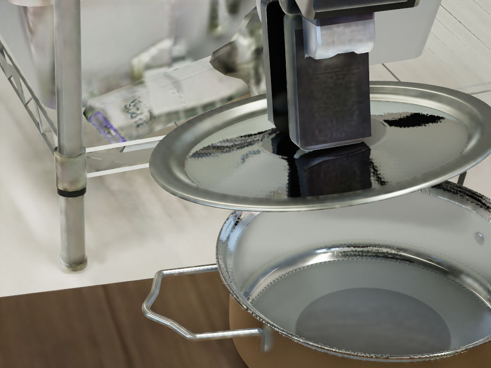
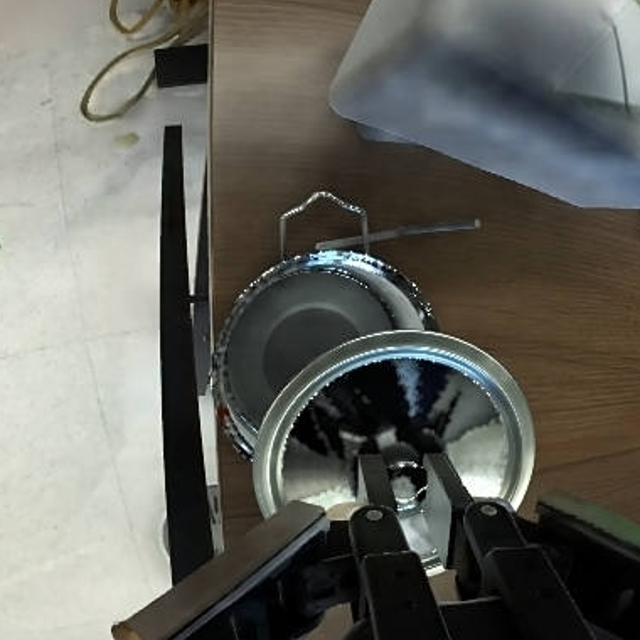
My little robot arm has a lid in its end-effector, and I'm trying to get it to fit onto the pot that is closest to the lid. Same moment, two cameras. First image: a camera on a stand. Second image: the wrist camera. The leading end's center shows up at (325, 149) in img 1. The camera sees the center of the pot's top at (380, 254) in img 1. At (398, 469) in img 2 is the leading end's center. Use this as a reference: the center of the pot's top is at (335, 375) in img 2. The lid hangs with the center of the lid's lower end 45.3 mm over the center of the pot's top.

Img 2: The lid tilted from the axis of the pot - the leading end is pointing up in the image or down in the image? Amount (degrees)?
Up, 6 degrees
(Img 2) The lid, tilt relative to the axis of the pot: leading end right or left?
Right
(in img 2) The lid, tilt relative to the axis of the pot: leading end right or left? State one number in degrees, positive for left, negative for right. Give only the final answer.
-13
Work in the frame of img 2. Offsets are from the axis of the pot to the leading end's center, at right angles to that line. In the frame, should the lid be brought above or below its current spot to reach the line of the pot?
Above
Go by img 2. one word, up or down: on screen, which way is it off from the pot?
down
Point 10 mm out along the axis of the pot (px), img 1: (382, 226)
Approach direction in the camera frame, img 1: [-0.03, 0.84, 0.54]
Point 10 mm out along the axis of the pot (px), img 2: (343, 381)
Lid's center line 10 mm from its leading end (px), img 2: (403, 484)
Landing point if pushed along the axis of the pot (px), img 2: (354, 427)
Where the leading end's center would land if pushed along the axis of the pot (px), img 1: (316, 281)
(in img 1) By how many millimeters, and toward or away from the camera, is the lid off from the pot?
16.5 mm toward the camera.
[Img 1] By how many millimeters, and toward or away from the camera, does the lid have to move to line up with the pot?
16.5 mm away from the camera.
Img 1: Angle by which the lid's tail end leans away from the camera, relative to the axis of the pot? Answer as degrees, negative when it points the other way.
11
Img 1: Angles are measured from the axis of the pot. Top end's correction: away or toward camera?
toward
